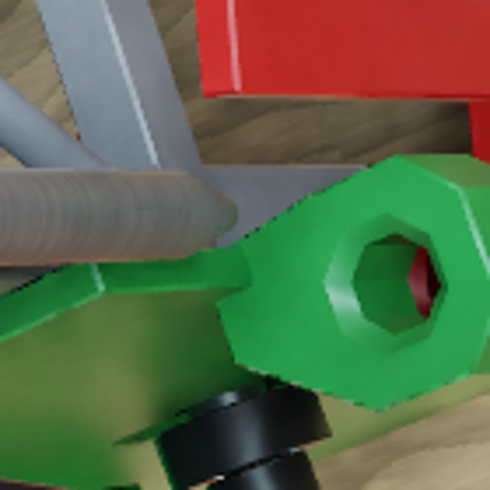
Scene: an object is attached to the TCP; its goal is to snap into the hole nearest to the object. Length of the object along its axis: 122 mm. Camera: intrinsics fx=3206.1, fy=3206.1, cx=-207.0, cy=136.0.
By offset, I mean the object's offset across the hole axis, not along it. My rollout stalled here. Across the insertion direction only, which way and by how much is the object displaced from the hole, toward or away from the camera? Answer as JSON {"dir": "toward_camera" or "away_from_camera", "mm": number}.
{"dir": "away_from_camera", "mm": 8}
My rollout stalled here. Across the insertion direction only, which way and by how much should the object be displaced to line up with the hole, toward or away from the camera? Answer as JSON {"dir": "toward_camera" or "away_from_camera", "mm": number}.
{"dir": "toward_camera", "mm": 8}
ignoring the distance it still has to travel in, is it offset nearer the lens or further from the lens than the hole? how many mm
further from the lens, 8 mm
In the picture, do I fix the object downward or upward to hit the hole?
Fix it downward in the picture.
